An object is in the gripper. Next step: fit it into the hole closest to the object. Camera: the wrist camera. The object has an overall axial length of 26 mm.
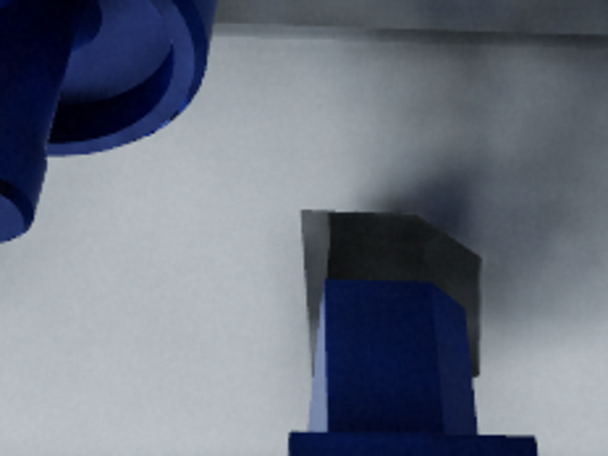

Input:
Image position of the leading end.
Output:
(382, 380)
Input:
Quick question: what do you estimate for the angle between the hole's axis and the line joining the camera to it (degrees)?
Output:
58 degrees
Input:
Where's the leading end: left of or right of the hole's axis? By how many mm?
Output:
0.0 mm
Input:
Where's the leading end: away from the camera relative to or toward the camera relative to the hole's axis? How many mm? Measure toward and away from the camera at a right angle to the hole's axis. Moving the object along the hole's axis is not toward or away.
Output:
away, 0.6 mm
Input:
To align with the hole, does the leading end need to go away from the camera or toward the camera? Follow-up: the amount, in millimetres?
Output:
toward, 0.6 mm
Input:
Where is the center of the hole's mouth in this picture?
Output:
(386, 313)
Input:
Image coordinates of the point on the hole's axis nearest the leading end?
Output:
(383, 374)
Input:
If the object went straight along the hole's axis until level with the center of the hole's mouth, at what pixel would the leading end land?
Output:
(386, 320)
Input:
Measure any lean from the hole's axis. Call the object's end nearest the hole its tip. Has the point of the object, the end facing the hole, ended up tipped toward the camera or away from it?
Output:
Away from it
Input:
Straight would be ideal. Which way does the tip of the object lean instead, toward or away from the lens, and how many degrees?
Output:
Away from the lens, 5°
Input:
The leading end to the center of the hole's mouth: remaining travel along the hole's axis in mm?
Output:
3.7 mm
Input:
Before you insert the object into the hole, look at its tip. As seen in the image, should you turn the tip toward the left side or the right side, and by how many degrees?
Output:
The right side, 6 degrees
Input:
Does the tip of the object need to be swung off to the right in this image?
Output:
Yes.
